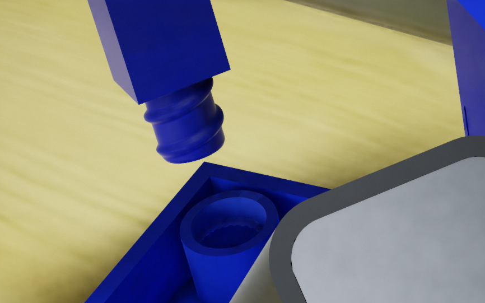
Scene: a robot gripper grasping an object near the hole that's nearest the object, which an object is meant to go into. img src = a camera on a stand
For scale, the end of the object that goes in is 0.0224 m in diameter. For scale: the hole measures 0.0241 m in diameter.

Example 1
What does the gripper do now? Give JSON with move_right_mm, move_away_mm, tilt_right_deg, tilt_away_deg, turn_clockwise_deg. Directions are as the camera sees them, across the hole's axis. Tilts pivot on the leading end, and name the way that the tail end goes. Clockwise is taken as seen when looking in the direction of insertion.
{"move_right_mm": 4.2, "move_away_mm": -2.2, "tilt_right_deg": 2, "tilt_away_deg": -15, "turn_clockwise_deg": 0}
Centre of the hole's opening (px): (228, 222)
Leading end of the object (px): (193, 149)
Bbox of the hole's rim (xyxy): [190, 197, 266, 248]
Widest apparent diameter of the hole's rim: 78 px
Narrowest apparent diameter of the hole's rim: 49 px
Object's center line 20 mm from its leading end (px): (175, 90)
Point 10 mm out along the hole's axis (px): (221, 198)
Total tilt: 15°
